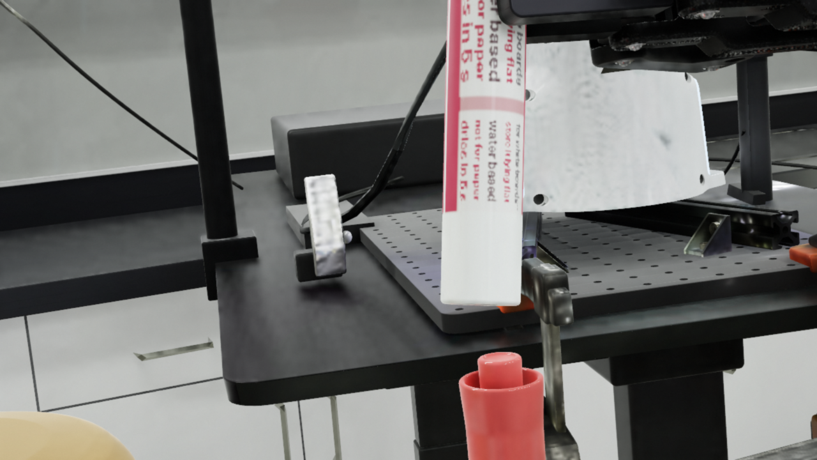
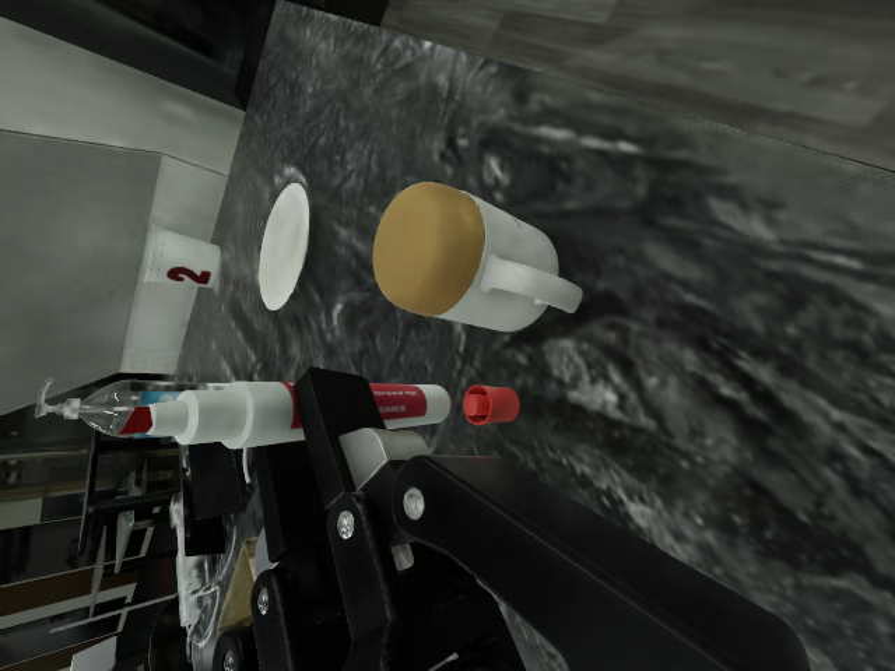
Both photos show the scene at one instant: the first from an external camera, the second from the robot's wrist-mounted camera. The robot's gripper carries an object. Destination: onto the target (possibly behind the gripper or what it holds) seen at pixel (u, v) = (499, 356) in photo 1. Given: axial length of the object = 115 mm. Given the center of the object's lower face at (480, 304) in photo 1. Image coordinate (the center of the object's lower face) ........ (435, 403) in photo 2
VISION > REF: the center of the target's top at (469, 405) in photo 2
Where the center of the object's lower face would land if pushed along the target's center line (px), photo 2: (456, 403)
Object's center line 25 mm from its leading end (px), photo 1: (483, 187)
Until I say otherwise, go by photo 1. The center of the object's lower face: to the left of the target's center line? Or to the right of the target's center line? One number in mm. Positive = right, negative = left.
-3
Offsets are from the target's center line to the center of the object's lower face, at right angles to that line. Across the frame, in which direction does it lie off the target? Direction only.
left
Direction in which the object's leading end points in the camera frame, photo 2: [0.53, 0.12, 0.84]
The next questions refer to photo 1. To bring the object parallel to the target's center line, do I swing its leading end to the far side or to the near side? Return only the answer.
Far side
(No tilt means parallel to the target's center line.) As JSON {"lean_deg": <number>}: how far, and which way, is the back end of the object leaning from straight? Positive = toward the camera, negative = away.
{"lean_deg": -14}
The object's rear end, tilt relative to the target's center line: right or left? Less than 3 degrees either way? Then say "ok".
Right
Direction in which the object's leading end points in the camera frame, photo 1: [-0.03, 1.00, -0.09]
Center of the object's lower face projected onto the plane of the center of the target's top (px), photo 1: (485, 367)
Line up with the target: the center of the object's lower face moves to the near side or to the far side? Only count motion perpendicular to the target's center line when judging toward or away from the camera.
Far side
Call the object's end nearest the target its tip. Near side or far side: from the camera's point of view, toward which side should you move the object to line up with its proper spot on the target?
Far side
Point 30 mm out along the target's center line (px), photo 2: (419, 406)
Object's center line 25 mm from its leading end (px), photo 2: (400, 405)
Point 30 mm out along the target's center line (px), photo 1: (489, 222)
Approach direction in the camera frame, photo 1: [0.08, 0.99, 0.15]
